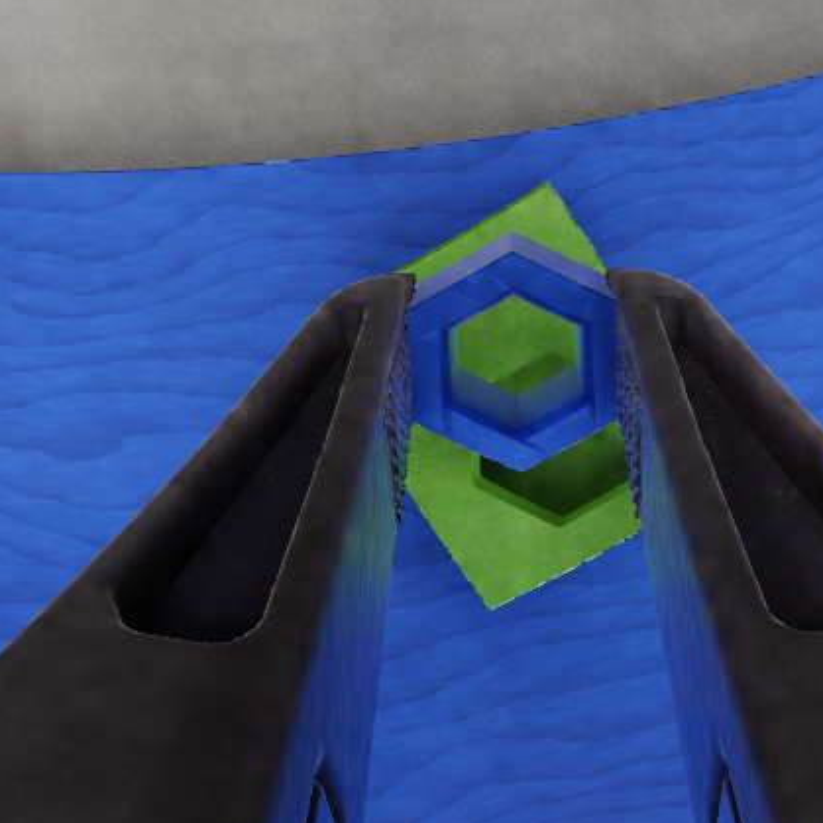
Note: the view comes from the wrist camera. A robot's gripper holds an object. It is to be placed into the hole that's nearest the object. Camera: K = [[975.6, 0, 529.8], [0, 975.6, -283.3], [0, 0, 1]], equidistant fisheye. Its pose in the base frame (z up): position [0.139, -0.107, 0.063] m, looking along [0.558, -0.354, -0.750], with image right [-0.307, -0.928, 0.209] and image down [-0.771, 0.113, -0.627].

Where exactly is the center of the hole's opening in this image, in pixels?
[555, 440]
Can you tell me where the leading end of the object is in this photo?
[516, 333]
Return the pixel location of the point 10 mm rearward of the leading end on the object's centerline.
[516, 360]
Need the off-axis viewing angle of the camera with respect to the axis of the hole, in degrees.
9 deg
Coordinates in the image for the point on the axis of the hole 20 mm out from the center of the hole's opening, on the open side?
[541, 464]
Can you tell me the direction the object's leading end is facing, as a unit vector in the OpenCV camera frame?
[-0.02, 0.35, 0.94]
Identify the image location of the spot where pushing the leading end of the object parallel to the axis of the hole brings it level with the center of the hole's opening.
[540, 325]
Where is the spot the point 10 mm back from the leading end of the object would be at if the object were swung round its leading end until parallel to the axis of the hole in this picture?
[504, 336]
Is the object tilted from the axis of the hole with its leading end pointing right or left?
left
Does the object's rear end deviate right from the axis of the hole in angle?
yes
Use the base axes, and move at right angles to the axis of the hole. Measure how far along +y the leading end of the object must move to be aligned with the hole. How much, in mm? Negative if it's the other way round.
3
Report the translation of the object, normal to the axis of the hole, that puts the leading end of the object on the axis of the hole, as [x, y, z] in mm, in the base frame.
[-15.9, 3.0, -1.0]
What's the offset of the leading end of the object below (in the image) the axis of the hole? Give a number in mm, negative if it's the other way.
-16
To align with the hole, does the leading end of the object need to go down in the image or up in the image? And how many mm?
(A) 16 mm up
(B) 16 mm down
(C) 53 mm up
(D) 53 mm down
B
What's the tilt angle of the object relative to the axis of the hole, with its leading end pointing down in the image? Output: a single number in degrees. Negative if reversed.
-14
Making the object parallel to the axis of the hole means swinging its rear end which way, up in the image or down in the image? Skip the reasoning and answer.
up
